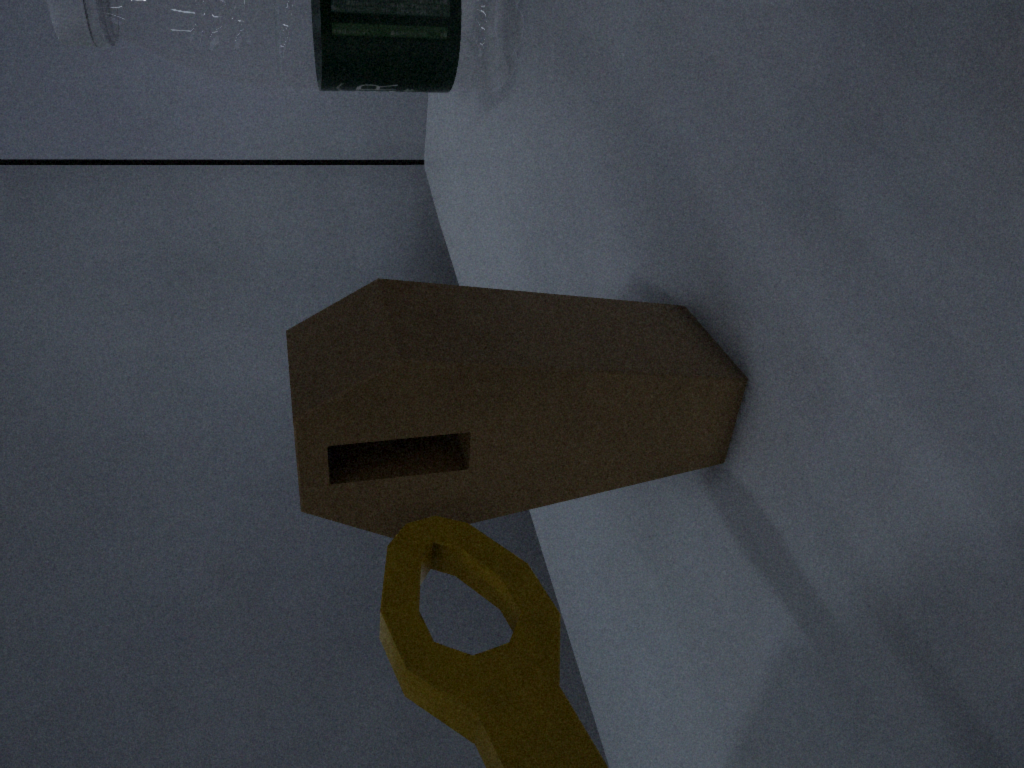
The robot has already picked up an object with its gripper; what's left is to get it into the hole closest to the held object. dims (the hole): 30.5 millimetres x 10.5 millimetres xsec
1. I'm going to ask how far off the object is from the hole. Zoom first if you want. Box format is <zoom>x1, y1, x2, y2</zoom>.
<zoom>170, 248, 690, 768</zoom>
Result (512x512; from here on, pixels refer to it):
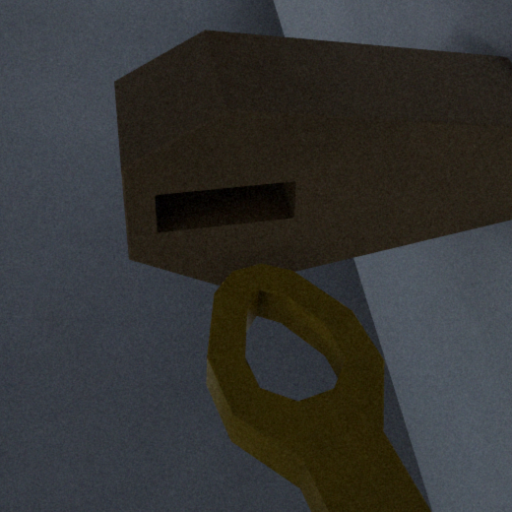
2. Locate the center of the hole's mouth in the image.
[227, 206]
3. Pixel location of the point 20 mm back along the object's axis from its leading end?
[288, 359]
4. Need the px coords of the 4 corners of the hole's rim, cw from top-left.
[154, 195], [296, 181], [294, 217], [157, 232]
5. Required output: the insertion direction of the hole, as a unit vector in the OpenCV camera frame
[-0.25, -0.56, 0.79]
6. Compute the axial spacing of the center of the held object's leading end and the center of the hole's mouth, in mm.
25.0
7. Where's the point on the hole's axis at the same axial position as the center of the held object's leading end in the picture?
[246, 287]
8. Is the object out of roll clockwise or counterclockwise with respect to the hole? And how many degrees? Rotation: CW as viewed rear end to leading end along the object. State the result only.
1° clockwise
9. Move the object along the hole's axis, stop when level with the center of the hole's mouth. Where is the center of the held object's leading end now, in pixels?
[226, 200]
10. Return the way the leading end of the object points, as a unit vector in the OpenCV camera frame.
[-0.45, -0.57, 0.69]
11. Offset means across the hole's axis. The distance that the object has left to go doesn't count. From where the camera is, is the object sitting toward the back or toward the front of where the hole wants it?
front
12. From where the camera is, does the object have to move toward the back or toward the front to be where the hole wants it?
back
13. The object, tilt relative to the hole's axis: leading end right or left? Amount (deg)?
12° left
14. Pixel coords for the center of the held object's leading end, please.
[245, 280]
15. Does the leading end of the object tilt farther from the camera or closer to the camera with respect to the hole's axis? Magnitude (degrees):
5° closer
